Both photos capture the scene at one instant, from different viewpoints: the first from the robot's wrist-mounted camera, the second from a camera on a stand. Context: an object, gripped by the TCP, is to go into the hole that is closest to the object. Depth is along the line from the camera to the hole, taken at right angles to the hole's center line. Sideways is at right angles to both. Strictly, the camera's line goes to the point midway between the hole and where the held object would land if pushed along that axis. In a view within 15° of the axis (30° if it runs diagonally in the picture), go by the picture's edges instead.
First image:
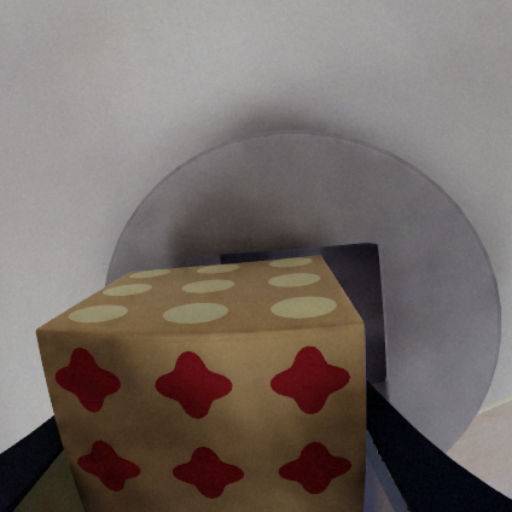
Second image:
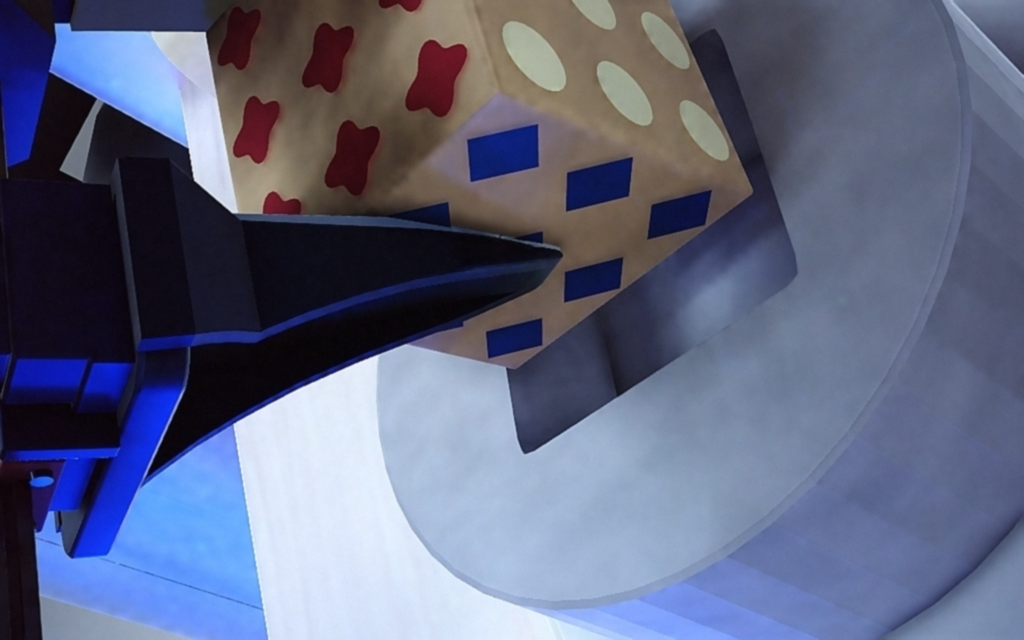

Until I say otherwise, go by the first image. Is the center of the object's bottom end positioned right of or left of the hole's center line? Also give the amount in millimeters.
12.2 mm left

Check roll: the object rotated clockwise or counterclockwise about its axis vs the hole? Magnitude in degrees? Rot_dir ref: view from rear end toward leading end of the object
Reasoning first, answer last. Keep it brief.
Across its leading end, its midline runs from [142, 357] to [328, 344]
Matched to the hole, that would run from [143, 358] to [328, 343]
So it's rolled about 1° clockwise
=> 1° clockwise

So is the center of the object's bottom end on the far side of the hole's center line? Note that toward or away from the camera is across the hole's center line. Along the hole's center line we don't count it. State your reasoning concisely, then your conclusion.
The first image: leading end at [233, 353], hole at [287, 346]
The second image: leading end at [582, 159], hole at [619, 237]
Let g be the gap along the axis, d the offset away from the first image's camera, and s the offset to the right in the first image
s ≈ -12.2 mm
In the first image it looks 9.3 mm out along the axis: 0.39 g + 0.92 d + 0.11 s = 9.3
In the second image it looks 13.1 mm out along the axis: 0.77 g + 0.59 d - 0.23 s = 13.1
Solving: g = 6.7 mm, d = 8.7 mm
=> yes

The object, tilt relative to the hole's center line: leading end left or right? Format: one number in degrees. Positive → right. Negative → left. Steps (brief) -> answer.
Leading end at [233, 353]
50 mm back along its center line: [212, 451]
If it were straight, that would be at [159, 437]
The difference has a component of 51.4 px right
At about 5.14 px/mm, that's 51.4 / 5.14 = 10.0 mm
Its rear end leans asin(10.0 / 50) = 12° that way, so its leading end points left
=> -12

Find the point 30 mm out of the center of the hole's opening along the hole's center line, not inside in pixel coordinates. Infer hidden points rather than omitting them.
[265, 388]

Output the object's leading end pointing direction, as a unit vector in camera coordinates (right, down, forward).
[0.03, 0.03, 1.00]

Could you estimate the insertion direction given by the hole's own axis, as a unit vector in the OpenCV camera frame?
[0.24, 0.06, 0.97]

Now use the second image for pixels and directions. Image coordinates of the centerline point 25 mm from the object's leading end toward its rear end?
[482, 119]

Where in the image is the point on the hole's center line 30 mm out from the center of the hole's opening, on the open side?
[498, 159]

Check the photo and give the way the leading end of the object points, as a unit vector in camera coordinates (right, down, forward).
[0.70, 0.18, 0.69]

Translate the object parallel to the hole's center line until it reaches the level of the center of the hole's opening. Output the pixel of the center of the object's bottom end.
[606, 175]

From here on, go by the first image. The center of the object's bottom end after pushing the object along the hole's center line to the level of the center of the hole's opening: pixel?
[239, 346]

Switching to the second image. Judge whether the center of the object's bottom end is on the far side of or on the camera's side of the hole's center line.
far side

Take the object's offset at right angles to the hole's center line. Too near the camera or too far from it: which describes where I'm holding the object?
Too far from it.
